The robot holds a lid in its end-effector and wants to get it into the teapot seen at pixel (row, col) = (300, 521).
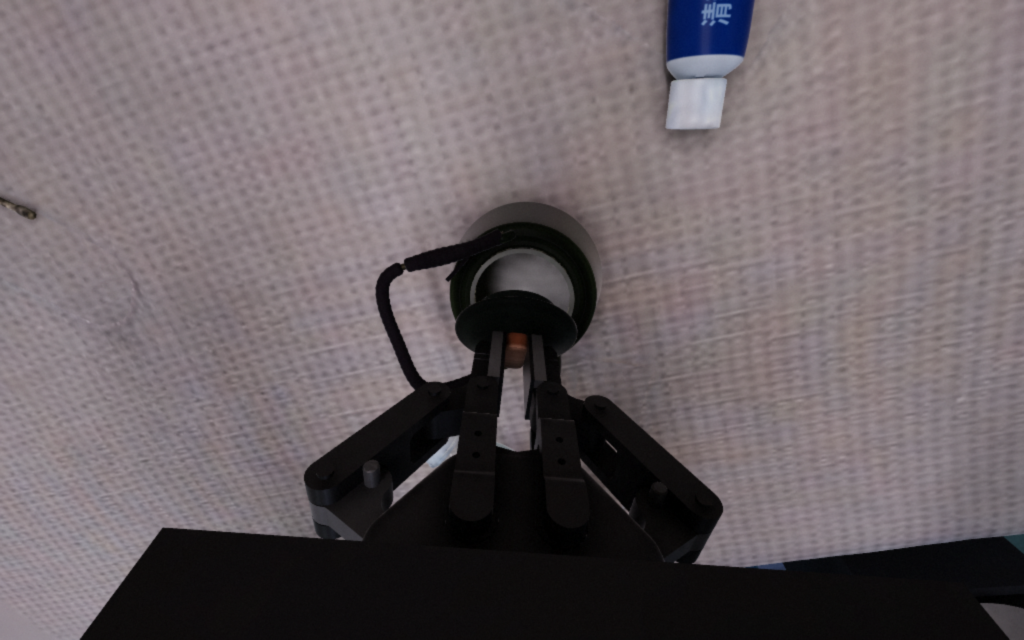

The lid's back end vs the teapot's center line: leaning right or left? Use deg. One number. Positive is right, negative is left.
7

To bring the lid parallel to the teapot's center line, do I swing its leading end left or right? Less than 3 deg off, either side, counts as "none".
right

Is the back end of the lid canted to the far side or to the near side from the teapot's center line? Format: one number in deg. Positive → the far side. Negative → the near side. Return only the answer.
36

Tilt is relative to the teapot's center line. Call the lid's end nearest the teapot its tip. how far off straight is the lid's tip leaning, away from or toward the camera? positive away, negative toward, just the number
-36°

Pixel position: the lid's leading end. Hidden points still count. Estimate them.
(517, 313)

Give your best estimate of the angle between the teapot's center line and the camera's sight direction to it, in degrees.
19

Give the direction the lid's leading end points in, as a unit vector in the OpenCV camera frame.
[0.06, -0.85, 0.53]

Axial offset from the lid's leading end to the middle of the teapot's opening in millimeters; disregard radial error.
21.8 mm

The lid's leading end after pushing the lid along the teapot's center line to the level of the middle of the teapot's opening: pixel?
(519, 300)
